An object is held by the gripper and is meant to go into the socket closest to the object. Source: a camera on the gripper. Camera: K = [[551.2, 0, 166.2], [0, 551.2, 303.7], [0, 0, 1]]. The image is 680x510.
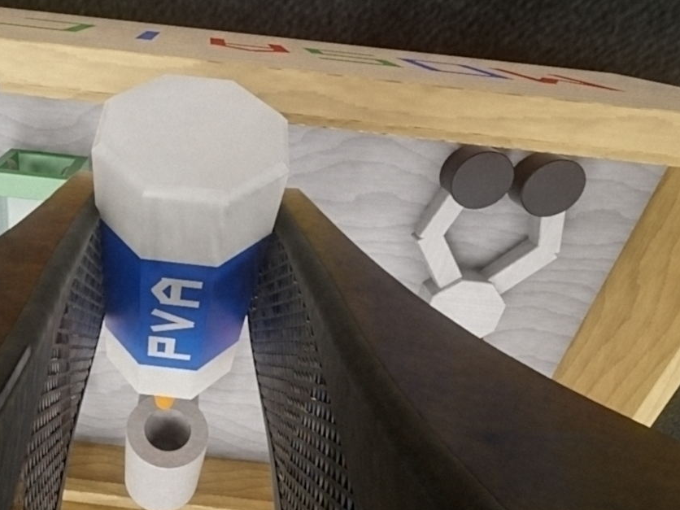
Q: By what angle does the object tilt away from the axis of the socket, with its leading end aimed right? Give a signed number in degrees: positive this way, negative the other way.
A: 0
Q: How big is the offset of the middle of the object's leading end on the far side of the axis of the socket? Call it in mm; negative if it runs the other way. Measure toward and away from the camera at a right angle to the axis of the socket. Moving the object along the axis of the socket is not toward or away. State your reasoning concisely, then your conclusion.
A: Leading end at (164, 401), socket at (167, 429)
Gap along the axis ≈ 11.7 mm
Pushed straight in, it lands at (161, 424)
Its miss has a component of 3.7 px to the far side
Scale that way ≈ 3.55 px/mm
Offset = 3.7 / 3.55 = 1.0 mm
So: 1.0
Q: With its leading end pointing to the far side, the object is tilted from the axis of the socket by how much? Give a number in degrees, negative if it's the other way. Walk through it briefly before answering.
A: If it were straight, the object would be seen about 30° from end-on
It's seen about 26° from end-on
Its back end leans 30 - 26 = 4° to the near side, so its leading end points to the far side
So: 4
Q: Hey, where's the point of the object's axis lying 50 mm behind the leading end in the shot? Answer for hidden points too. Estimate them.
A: (178, 269)
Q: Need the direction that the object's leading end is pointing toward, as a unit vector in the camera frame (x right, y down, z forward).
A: [-0.05, 0.58, 0.81]
